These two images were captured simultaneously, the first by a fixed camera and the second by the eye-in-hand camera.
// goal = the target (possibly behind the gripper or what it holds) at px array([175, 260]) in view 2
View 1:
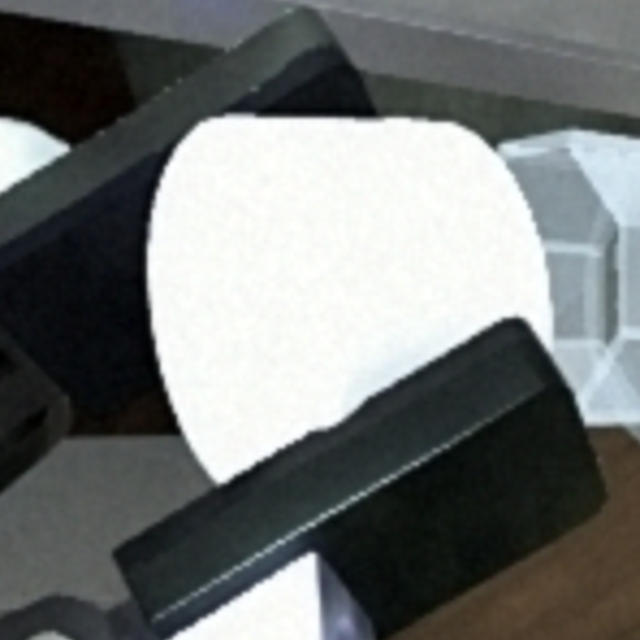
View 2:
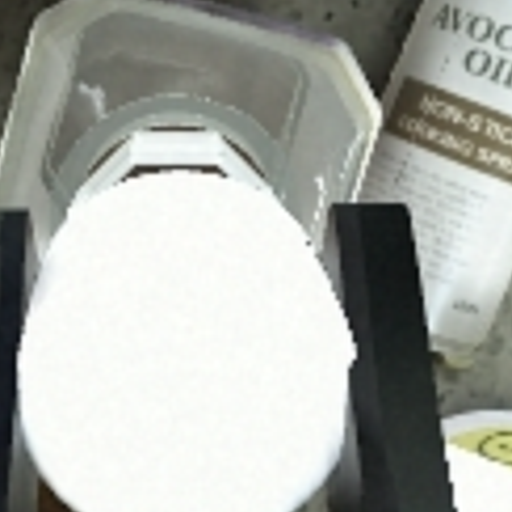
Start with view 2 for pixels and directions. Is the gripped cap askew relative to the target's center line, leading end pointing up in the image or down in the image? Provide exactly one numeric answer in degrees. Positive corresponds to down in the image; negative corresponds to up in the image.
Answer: -4
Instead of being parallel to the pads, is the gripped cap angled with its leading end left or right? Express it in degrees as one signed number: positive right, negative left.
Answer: -1
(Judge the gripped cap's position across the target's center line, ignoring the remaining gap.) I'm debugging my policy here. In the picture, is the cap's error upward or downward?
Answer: Downward
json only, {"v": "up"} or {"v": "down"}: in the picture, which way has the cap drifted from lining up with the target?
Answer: {"v": "down"}
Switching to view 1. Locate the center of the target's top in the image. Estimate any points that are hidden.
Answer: [536, 284]
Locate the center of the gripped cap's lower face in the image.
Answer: [444, 318]
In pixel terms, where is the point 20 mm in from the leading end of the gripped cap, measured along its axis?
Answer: [242, 325]
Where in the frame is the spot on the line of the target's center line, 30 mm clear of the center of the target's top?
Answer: [242, 264]
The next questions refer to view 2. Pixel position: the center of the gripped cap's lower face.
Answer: [179, 317]
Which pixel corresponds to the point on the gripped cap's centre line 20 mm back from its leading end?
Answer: [185, 395]
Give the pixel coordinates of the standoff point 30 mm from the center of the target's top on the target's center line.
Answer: [177, 340]
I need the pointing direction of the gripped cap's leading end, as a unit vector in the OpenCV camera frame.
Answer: [-0.01, -0.22, 0.98]
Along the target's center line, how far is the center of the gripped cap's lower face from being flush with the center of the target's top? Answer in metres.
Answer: 0.009 m
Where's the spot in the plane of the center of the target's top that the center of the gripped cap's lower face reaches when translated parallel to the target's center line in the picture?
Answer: [179, 296]
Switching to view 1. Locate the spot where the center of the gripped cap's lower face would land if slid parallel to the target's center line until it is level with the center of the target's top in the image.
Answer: [519, 322]
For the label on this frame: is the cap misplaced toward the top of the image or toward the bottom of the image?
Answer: Bottom
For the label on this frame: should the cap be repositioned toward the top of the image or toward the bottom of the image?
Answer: Top
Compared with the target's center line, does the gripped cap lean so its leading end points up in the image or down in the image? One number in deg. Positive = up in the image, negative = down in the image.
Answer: 4
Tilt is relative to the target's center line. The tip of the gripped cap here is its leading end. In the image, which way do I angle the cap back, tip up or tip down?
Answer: Tip down
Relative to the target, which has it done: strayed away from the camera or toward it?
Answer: away
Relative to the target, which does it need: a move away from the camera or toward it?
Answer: toward
